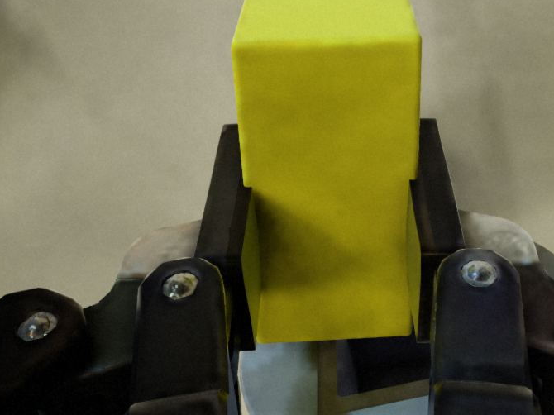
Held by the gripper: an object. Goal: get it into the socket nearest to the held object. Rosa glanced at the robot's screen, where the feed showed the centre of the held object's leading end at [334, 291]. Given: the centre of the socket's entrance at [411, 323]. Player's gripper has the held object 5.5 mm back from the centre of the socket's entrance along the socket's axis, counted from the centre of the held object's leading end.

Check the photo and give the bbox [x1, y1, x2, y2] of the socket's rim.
[332, 261, 506, 397]

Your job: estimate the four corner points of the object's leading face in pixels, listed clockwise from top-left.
[264, 251], [399, 244], [415, 337], [256, 346]

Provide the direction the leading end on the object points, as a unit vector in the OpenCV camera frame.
[0.01, 0.90, 0.43]

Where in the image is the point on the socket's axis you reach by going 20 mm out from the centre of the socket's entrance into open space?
[393, 241]

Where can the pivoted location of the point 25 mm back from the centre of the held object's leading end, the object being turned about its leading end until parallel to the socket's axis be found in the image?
[306, 187]

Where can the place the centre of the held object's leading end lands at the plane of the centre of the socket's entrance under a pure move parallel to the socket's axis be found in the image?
[339, 312]

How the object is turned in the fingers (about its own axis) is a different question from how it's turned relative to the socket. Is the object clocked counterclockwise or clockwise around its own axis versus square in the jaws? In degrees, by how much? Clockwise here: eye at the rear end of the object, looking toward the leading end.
1 degree counterclockwise

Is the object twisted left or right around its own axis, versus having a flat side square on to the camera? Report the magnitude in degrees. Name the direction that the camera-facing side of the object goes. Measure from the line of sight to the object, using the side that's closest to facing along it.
0 degrees

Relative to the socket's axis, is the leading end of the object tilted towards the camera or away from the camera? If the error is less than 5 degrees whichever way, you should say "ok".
ok

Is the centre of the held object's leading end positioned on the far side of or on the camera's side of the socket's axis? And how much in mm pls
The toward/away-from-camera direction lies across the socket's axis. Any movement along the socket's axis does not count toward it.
9 mm to the far side

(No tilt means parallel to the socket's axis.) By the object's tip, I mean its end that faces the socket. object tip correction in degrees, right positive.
10

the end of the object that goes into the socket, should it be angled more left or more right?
right
